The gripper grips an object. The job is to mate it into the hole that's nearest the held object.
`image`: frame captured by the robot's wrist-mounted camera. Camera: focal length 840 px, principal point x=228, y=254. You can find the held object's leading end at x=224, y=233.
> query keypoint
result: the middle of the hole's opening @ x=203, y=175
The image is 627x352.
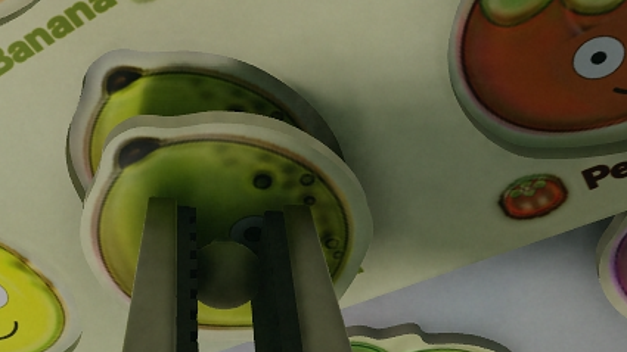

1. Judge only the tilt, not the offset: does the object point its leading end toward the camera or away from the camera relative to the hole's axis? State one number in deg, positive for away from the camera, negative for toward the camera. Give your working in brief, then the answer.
If it were straight, the object would be seen about 43° from end-on
It's seen about 42° from end-on
Its tail end leans 43 - 42 = 1° toward the camera, so its leading end points away from the camera
So: 1
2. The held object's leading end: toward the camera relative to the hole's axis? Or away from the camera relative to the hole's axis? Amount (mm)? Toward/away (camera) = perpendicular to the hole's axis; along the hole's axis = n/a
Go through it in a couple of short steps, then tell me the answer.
Leading end at x=224, y=233, hole at x=203, y=175
Gap along the axis ≈ 12.5 mm
Pushed straight in, it lands at x=230, y=187
Its miss has a component of 8.7 px away from the camera
Scale that way ≈ 4.18 px/mm
Offset = 8.7 / 4.18 = 2.1 mm
So: away, 2.1 mm
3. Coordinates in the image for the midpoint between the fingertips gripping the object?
x=224, y=261
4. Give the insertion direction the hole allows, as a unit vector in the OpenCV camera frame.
[0.08, -0.69, 0.71]
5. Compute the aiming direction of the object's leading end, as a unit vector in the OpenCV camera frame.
[-0.03, -0.69, 0.73]
